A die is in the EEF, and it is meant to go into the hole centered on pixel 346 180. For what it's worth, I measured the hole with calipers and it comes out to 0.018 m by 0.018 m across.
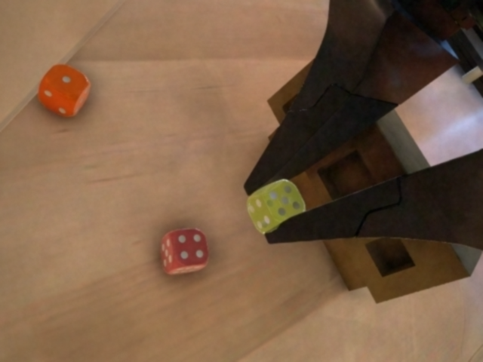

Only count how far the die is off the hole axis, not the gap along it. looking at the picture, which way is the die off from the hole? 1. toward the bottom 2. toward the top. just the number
1
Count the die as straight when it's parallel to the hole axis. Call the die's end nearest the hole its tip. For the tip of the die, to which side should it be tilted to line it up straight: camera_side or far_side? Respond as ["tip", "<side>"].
["tip", "far_side"]
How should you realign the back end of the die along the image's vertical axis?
Tilt it up
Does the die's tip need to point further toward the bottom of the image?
Yes
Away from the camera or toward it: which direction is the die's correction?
Toward the camera.
